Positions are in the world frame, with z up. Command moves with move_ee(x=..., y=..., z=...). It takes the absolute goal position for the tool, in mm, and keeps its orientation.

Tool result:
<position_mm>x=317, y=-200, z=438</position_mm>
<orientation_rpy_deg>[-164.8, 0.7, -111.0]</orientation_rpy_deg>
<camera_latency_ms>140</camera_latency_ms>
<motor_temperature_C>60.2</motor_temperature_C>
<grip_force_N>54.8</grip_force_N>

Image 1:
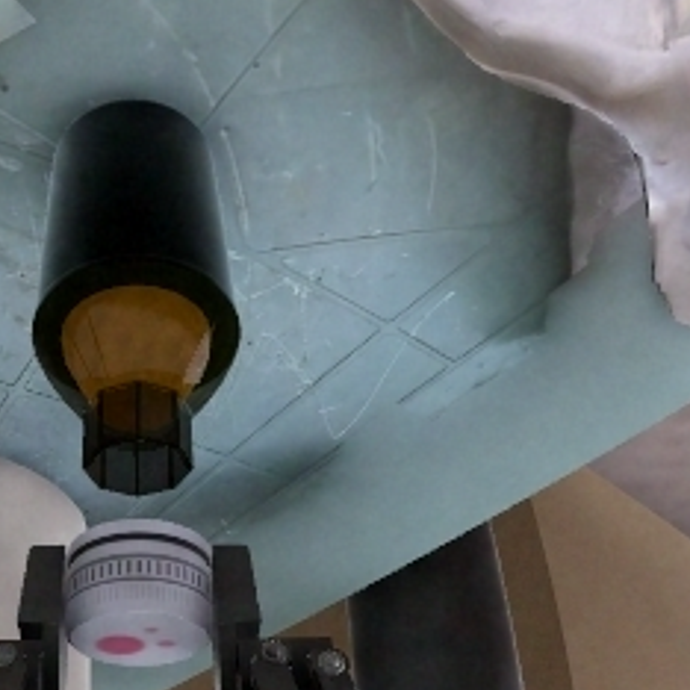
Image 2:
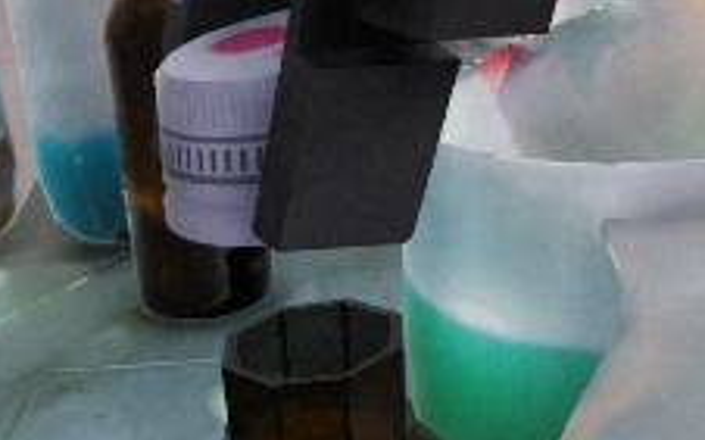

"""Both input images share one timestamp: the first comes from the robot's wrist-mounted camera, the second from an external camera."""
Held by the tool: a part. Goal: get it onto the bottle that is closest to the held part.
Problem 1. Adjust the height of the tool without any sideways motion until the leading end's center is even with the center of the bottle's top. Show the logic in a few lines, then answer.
Now at x=317, y=-200, z=438
Move by x=0, y=0, z=-20
x: 317 + 0 = 317
y: -200 + 0 = -200
z: 438 - 20 = 418
So: move_ee(x=317, y=-200, z=418)
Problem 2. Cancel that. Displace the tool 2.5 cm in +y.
move_ee(x=317, y=-175, z=438)
